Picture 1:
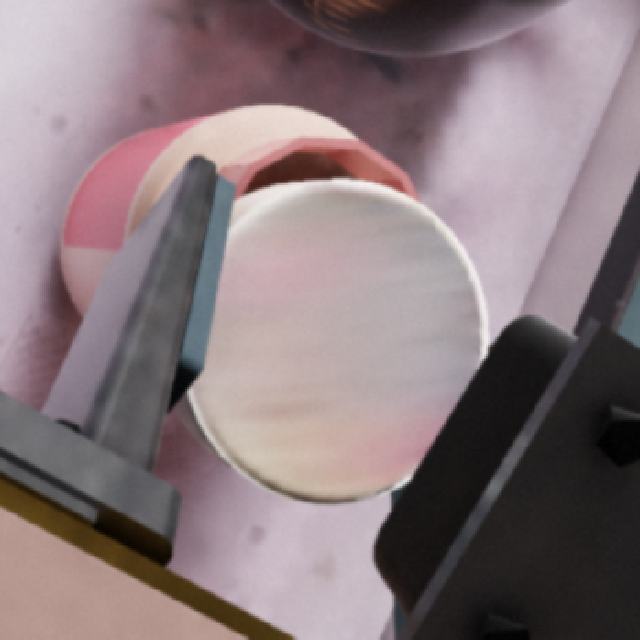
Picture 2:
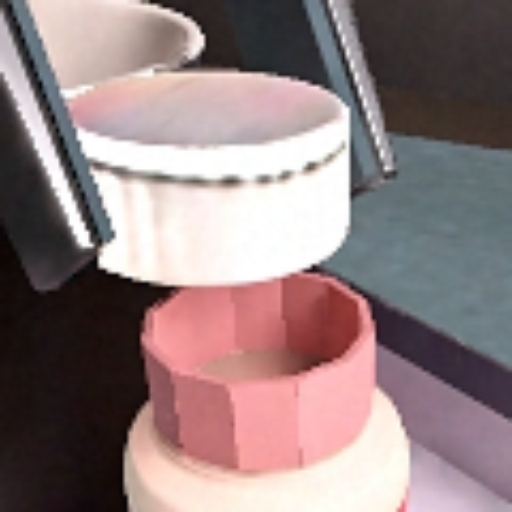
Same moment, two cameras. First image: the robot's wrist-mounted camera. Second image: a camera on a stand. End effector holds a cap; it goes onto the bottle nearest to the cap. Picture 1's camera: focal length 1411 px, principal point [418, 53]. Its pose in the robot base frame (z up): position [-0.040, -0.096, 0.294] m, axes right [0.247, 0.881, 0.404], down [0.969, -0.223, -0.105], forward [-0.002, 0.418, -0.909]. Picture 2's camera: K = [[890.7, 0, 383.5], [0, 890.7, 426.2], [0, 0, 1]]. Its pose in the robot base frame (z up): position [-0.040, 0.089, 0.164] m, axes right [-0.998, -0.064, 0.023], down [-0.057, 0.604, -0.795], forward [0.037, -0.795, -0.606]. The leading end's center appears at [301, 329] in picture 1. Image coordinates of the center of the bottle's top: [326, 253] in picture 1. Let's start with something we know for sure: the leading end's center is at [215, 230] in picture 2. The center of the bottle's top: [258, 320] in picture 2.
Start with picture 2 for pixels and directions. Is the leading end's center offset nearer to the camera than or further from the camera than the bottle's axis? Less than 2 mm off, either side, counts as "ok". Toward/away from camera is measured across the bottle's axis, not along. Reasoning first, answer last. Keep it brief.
Picture 2: leading end at [215, 230], bottle at [258, 320]
Picture 1: leading end at [301, 329], bottle at [326, 253]
Let g be the gap along the axis, d the offset away from picture 2's camera, and s the offset to the right in picture 2
s ≈ -5.3 mm
In picture 2 it looks 14.2 mm out along the axis: 0.86 g + 0.51 d + 0.01 s = 14.2
In picture 1 it looks -2.7 mm out along the axis: 0.35 g - 0.78 d - 0.52 s = -2.7
Solving: g = 9.8 mm, d = 11.4 mm
=> Further
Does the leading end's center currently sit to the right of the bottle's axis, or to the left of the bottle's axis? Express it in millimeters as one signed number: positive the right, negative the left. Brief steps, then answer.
Leading end at [215, 230], bottle at [258, 320]
Gap along the axis ≈ 9.9 mm
Pushed straight on, it lands at [221, 287]
Its miss has a component of 34.3 px to the left
Scale that way ≈ 6.45 px/mm
Offset = 34.3 / 6.45 = 5.3 mm
=> -5.3
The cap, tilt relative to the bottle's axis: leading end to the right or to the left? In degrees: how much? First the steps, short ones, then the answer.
Leading end at [215, 230]
10 mm back along its center line: [210, 166]
If it were straight, that would be at [209, 167]
The difference has a component of 1.3 px to the right
At about 6.86 px/mm, that's 1.3 / 6.86 = 0.2 mm
Its rear end leans asin(0.2 / 10) = 1° that way, so its leading end points to the left
=> 1° left
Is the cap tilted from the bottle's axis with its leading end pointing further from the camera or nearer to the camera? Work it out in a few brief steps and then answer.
If it were straight, the cap would be seen about 65° from end-on
It's seen about 67° from end-on
Its rear end leans 67 - 65 = 2° further from the camera, so its leading end points nearer to the camera
=> Nearer
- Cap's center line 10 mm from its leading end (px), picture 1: [323, 335]
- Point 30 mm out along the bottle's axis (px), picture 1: [406, 259]
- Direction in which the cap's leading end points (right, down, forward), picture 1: [-0.37, 0.11, 0.92]
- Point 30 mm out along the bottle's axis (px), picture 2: [244, 123]
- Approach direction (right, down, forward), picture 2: [-0.02, 0.80, 0.61]
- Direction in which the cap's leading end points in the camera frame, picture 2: [-0.03, 0.82, 0.58]
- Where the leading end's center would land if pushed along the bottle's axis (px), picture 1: [279, 324]
